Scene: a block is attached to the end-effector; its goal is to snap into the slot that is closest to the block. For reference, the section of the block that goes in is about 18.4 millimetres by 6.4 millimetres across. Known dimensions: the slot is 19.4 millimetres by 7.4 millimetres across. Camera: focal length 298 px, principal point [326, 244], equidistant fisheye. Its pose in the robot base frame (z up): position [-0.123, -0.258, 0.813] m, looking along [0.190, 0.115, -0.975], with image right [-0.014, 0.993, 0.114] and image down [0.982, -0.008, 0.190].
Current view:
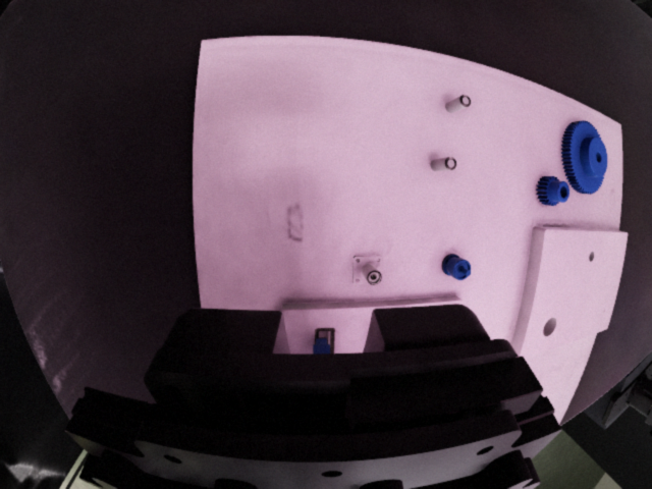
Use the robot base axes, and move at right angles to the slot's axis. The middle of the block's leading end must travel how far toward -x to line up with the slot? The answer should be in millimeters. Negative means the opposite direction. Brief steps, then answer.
Move to the right ≈ 2.3 mm, along [-0.18, 0.98, 0.00]
Move away from the viewer ≈ -2.1 mm, along [0.98, 0.18, 0.00]
x: 2.3 × -0.18 + -2.1 × 0.98 = -2.5 mm
Final answer: 2.5

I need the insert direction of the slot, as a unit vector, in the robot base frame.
[0.00, 0.00, -1.00]

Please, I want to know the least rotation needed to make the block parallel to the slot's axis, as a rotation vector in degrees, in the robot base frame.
[-5, 0, 0]

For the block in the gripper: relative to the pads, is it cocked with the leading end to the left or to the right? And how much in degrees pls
Unclear from this view: probably between 26° left and 18° right. I'd look again from closer, or from another side.

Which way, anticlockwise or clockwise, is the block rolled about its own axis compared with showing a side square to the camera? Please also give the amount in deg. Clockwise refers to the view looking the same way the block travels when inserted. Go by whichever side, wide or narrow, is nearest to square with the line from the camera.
1° anticlockwise

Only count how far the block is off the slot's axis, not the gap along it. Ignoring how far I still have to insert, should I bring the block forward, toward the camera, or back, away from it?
I should bring it forward.

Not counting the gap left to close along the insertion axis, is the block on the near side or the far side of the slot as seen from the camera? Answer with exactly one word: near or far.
far

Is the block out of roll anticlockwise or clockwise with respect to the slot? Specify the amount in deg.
3° anticlockwise

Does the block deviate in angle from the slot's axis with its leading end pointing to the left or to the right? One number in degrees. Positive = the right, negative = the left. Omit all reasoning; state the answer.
5
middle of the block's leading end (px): [321, 350]
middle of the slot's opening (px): [324, 345]
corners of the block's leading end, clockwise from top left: [315, 337], [326, 337], [327, 363], [317, 363]
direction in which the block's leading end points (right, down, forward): [-0.03, -0.19, 0.98]
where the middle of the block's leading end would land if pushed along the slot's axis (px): [321, 348]
